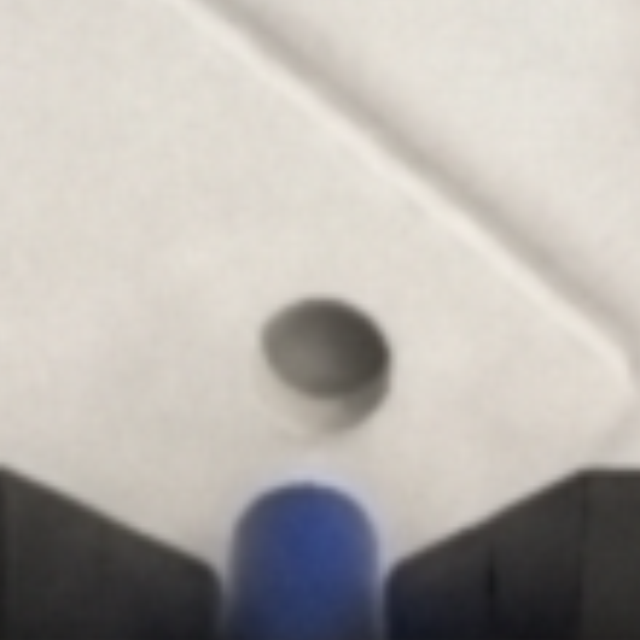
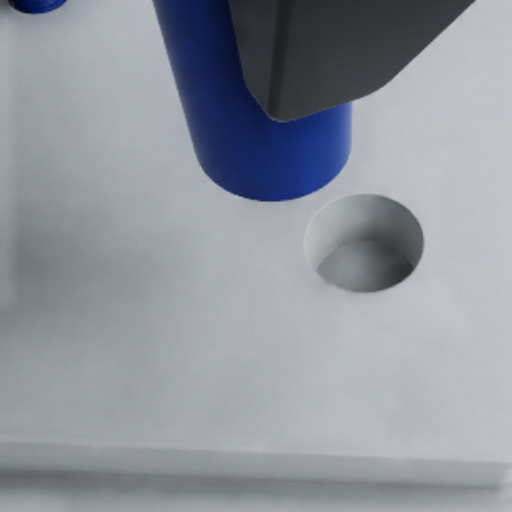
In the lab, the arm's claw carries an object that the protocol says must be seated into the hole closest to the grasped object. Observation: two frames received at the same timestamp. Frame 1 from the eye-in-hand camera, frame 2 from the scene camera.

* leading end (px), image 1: [304, 552]
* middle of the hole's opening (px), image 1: [320, 367]
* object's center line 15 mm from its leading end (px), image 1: [303, 614]
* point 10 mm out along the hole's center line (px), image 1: [314, 393]
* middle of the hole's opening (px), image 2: [365, 240]
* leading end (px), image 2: [274, 140]
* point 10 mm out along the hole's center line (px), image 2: [364, 201]
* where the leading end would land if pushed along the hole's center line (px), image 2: [298, 278]
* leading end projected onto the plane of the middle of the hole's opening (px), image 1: [321, 454]

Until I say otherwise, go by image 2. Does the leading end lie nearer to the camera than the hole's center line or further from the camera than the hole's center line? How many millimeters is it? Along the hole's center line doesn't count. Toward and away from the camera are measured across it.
nearer, 5.2 mm

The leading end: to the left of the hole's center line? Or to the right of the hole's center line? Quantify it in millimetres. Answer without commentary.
left, 9.7 mm

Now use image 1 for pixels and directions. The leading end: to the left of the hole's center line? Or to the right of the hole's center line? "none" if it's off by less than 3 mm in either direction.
none

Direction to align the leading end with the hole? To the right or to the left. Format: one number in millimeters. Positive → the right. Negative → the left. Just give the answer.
-2.0

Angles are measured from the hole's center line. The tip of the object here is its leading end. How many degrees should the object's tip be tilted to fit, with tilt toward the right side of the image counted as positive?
3°

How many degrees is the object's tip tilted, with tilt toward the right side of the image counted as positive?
-3°
